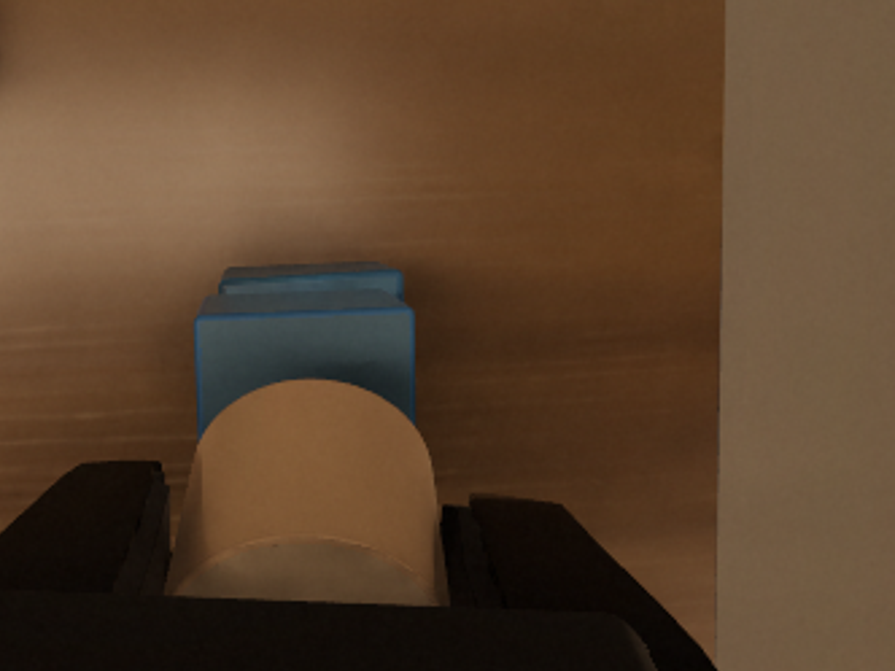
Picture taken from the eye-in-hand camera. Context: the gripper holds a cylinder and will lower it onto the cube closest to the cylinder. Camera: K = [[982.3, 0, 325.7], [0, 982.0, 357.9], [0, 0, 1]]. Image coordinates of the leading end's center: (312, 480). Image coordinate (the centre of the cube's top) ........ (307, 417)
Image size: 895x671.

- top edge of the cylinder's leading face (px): (311, 376)
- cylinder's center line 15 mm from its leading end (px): (309, 561)
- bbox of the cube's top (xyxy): [189, 305, 419, 528]
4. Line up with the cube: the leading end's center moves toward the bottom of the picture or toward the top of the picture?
up
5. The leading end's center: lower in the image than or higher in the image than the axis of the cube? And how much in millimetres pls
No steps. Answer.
6 mm lower
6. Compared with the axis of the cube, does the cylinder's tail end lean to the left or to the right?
left
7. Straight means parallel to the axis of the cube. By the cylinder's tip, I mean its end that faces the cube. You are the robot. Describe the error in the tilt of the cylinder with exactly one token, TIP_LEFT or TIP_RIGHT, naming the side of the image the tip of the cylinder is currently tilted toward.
TIP_RIGHT
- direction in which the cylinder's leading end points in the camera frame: [0.01, -0.48, 0.88]
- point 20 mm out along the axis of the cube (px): (318, 456)
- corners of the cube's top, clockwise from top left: (189, 313), (416, 305), (419, 516), (200, 528)
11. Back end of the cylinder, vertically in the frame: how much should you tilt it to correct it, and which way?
20°, up
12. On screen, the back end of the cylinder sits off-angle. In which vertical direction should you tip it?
Up
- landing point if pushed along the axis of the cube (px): (307, 462)
